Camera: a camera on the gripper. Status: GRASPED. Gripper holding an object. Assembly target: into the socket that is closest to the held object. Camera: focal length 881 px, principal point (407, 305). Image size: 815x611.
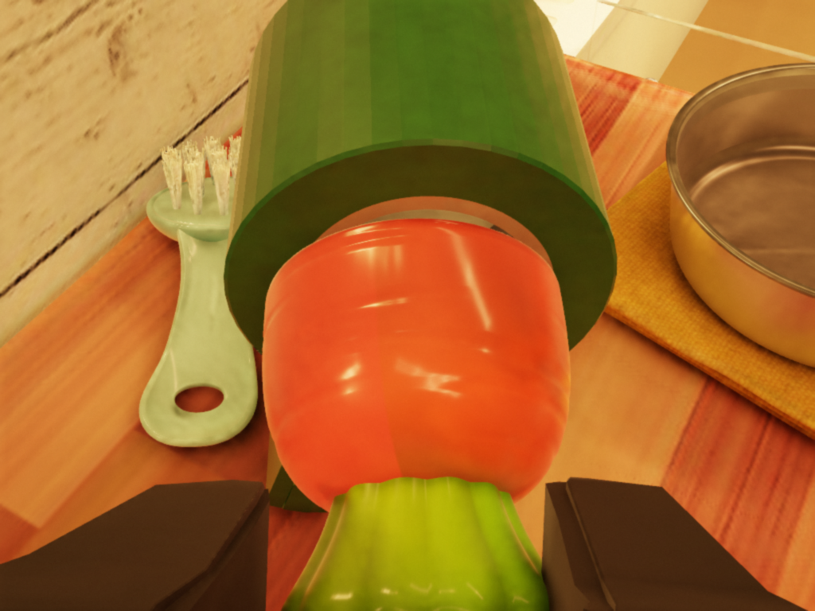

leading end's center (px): (409, 302)
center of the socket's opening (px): (421, 295)
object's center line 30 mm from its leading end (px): (420, 541)
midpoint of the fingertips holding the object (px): (425, 585)
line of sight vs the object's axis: 60°
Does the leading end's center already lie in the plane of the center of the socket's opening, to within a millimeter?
no
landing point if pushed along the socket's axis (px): (402, 181)
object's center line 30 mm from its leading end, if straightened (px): (422, 522)
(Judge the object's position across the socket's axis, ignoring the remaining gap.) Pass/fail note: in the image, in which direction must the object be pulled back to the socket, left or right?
Right
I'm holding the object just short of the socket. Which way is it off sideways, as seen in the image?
Left.
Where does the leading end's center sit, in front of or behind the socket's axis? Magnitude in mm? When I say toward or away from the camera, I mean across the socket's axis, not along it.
in front, 25 mm
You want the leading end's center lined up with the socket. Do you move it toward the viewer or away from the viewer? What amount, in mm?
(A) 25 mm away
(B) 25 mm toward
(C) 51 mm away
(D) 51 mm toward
A
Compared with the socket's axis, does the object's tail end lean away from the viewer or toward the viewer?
away
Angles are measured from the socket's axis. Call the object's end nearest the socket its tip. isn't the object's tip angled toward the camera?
yes
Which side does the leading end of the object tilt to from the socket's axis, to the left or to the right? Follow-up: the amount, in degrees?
right, 1°
